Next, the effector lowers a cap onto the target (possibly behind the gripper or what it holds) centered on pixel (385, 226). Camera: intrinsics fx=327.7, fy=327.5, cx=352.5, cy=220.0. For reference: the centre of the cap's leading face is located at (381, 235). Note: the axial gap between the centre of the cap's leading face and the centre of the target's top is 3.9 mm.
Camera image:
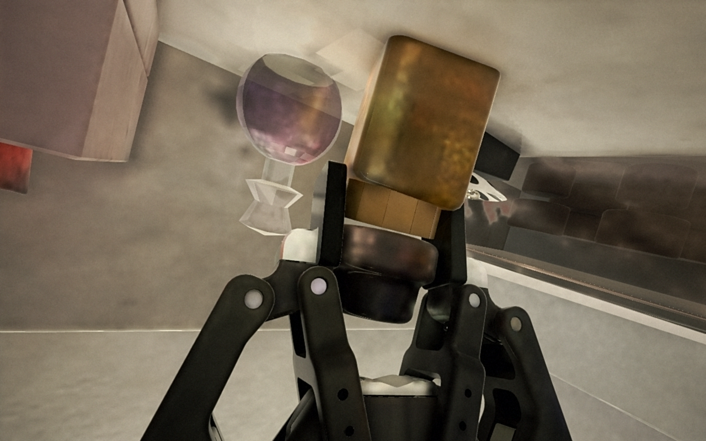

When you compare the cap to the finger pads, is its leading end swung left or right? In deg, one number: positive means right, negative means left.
4
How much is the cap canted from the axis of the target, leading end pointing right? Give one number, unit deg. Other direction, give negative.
-3
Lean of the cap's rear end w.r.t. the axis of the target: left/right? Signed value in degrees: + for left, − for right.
-3
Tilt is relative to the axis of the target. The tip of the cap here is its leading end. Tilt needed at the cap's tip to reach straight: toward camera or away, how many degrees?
Toward, 10°
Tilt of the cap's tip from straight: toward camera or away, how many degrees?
Away, 10°
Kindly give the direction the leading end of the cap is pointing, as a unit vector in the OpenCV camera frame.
[0.20, -0.97, 0.15]
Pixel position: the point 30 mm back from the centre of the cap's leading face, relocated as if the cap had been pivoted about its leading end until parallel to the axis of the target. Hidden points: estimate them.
(362, 307)
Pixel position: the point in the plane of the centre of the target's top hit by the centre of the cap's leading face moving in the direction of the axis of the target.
(383, 226)
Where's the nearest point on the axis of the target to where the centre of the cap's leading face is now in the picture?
(382, 236)
